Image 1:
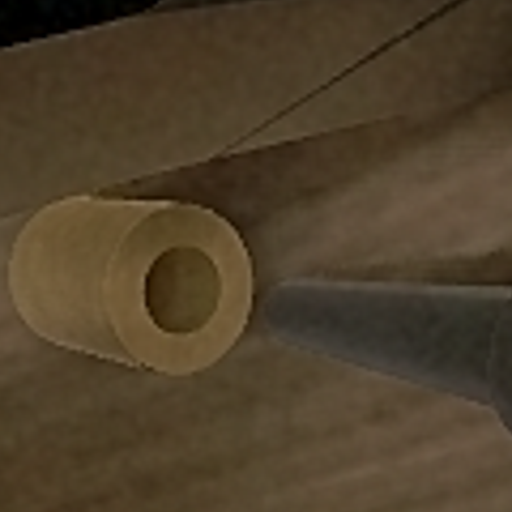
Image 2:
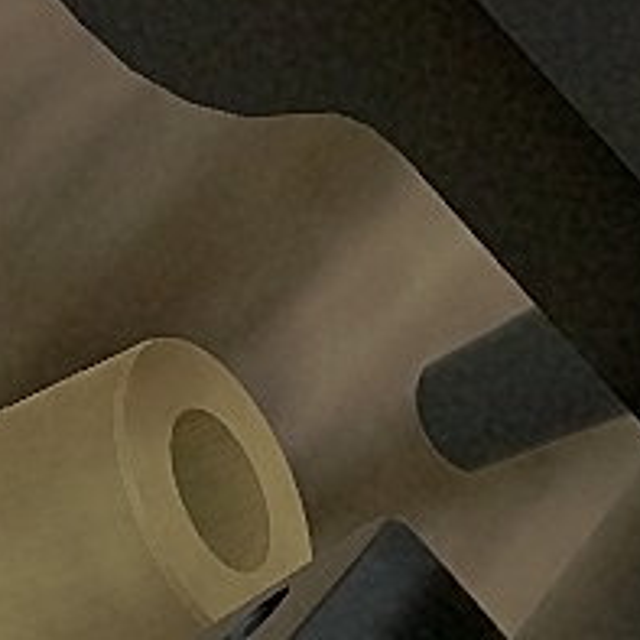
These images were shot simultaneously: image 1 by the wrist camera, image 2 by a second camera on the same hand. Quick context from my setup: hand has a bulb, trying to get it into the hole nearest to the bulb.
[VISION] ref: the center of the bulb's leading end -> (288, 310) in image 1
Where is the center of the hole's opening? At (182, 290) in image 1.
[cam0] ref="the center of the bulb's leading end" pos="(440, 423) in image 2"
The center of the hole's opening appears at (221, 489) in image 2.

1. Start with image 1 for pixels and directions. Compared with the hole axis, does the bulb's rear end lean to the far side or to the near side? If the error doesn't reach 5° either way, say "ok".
ok
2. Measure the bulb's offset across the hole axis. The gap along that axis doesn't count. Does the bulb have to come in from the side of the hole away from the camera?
Yes
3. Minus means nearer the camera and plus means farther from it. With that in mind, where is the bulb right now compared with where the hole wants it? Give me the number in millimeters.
+5 mm
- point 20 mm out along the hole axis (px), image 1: (294, 309)
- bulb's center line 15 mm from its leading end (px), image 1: (377, 324)
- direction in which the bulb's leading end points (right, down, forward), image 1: [-0.55, -0.11, 0.83]
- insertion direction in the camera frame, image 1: [-0.59, -0.12, 0.80]
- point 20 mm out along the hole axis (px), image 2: (524, 353)
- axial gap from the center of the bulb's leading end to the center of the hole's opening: 12 mm
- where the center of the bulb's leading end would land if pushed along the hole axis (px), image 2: (271, 499)
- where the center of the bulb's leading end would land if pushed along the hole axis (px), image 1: (224, 299)
